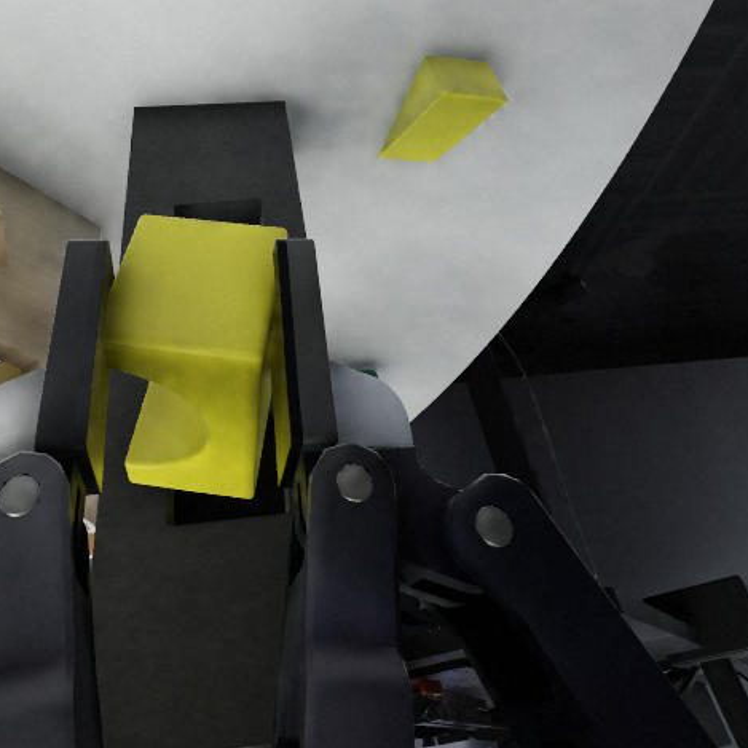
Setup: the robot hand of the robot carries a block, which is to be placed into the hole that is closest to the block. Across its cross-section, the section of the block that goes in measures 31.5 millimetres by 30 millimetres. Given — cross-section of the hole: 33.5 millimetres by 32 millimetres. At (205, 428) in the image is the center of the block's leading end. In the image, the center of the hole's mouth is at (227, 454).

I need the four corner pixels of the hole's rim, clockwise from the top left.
(168, 400), (280, 392), (292, 514), (165, 526)
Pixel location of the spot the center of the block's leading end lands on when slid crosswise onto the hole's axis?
(224, 423)
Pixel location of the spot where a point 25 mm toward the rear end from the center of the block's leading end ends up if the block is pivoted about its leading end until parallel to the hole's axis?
(199, 380)
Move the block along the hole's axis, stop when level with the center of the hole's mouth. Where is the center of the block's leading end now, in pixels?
(209, 459)
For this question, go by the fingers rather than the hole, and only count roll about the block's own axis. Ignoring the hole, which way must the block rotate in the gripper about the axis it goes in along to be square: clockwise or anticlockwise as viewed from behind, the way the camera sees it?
anticlockwise
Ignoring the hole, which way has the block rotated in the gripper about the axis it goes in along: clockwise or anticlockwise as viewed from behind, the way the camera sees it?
clockwise
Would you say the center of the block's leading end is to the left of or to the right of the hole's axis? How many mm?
4.8 mm left
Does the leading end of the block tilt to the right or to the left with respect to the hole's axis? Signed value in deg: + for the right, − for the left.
-1
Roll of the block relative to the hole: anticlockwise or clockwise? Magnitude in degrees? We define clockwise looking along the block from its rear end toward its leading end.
13° clockwise
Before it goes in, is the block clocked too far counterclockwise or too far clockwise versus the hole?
clockwise
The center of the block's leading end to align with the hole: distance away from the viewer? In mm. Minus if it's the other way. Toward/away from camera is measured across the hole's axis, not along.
0.6
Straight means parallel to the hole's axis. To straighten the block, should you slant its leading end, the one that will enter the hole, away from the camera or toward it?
away
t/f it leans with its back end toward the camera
false
